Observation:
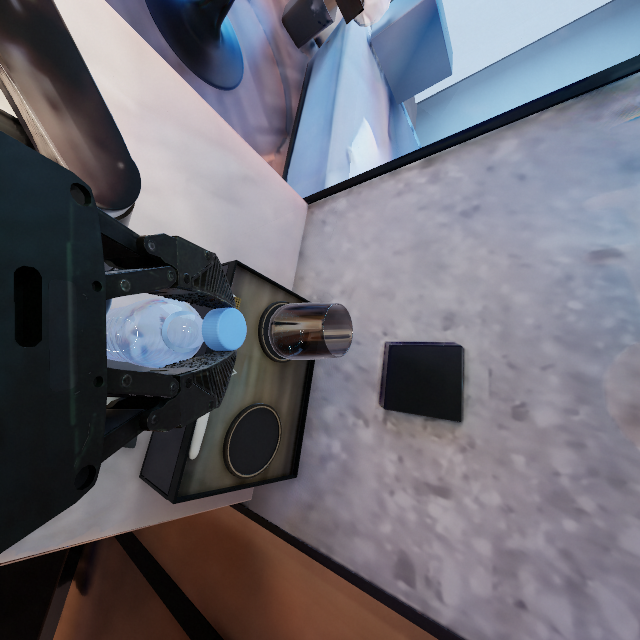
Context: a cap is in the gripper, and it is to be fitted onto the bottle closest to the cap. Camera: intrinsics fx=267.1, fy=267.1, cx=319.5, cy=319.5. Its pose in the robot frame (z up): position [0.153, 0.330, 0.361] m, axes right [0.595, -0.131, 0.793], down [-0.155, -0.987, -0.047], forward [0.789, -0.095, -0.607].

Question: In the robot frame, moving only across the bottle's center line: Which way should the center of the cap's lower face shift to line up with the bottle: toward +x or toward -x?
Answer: -x
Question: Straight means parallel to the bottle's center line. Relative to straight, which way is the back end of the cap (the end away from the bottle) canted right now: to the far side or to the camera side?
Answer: Far side
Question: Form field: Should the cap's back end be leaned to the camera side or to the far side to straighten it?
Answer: The back end should be leaned 15° to the camera side.
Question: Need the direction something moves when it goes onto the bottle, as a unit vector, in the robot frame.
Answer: [0.00, 0.00, -1.00]
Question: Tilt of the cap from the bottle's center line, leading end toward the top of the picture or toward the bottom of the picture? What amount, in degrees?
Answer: 0 degrees
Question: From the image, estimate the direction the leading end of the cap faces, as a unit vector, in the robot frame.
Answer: [-0.25, 0.04, -0.97]
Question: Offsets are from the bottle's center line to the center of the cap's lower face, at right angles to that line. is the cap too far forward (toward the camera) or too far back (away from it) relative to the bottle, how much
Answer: too far back, 8.8 mm
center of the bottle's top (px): (191, 331)
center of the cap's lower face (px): (218, 329)
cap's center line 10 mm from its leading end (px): (229, 329)
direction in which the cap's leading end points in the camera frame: [-0.92, 0.05, 0.39]
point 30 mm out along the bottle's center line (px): (213, 330)
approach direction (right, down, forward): [-0.79, 0.05, 0.61]
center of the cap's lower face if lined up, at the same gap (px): (206, 330)
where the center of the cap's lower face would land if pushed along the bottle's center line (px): (202, 330)
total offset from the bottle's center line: 8.8 mm
